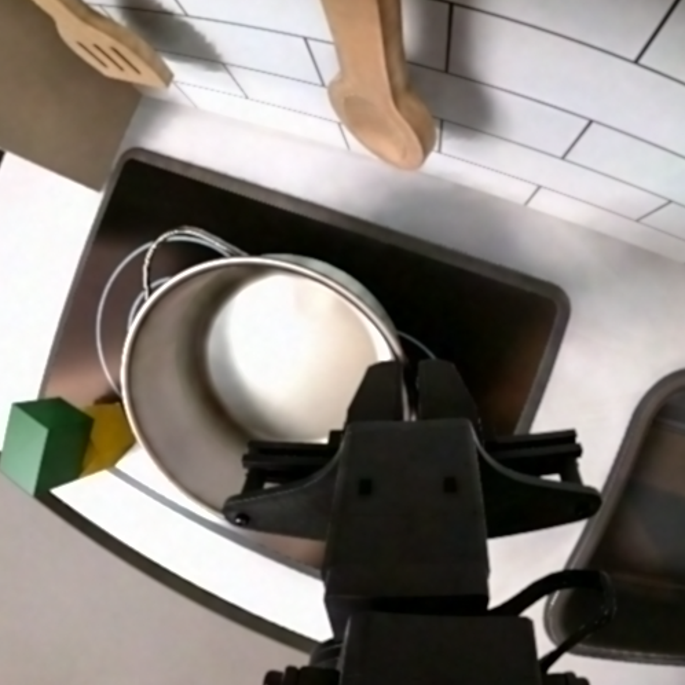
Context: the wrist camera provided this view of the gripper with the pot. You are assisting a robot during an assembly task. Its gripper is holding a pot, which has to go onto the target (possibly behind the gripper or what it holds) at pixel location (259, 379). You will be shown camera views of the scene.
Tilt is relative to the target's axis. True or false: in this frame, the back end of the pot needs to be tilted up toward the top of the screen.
True
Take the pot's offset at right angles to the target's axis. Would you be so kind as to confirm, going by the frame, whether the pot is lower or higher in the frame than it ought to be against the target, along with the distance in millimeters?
Higher, 3.1 mm
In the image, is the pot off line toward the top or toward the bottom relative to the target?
Toward the top
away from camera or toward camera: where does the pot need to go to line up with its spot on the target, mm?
away from camera, 23.0 mm
